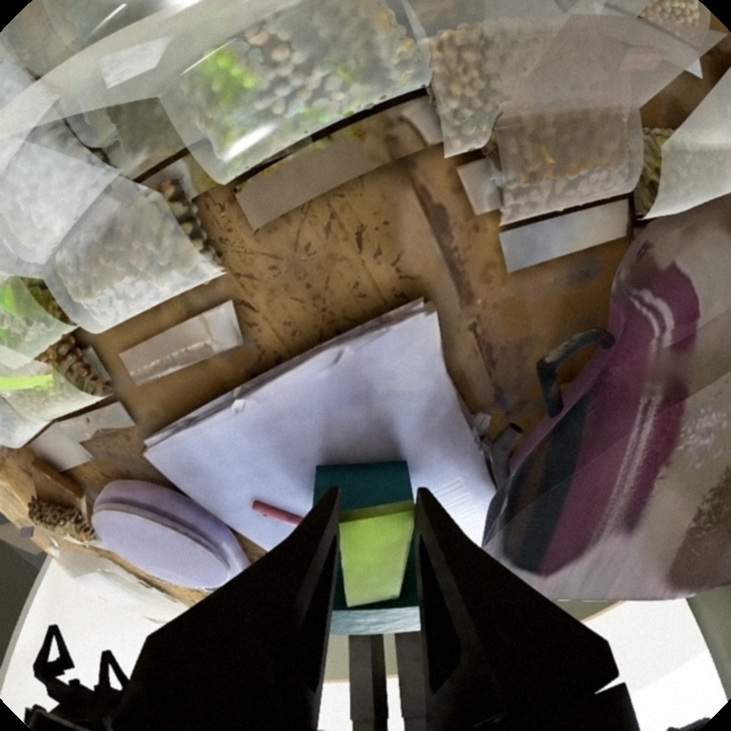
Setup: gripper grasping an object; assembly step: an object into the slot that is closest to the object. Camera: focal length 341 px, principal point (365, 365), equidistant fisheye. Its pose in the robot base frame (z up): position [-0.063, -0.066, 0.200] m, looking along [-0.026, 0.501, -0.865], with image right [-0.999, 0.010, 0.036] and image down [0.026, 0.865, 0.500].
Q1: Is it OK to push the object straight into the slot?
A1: No. Turn the object 10 degrees clockwise, as seen from its back end. Move the object 2.0 mm to the right and 4.3 mm further from the camera. Then slide it straight in.

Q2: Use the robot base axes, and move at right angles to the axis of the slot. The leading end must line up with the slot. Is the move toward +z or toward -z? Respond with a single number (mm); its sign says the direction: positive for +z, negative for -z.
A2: -4.1

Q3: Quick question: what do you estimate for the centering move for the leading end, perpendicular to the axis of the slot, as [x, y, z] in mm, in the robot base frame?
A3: [-2.4, 0.0, -4.1]

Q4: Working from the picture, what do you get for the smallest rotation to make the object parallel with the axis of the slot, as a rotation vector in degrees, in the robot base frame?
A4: [-1, 0, 1]

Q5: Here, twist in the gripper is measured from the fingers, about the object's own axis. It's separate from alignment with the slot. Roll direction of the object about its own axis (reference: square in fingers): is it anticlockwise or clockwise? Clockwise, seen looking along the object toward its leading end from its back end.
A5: Anticlockwise
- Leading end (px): (372, 598)
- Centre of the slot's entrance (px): (376, 591)
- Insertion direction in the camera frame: [0.01, 0.87, 0.50]
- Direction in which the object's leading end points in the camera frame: [0.00, 0.87, 0.49]
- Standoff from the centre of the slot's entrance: 0.8 mm
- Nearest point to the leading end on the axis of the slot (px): (376, 590)
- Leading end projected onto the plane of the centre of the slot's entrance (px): (372, 598)
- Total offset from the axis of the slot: 4.8 mm
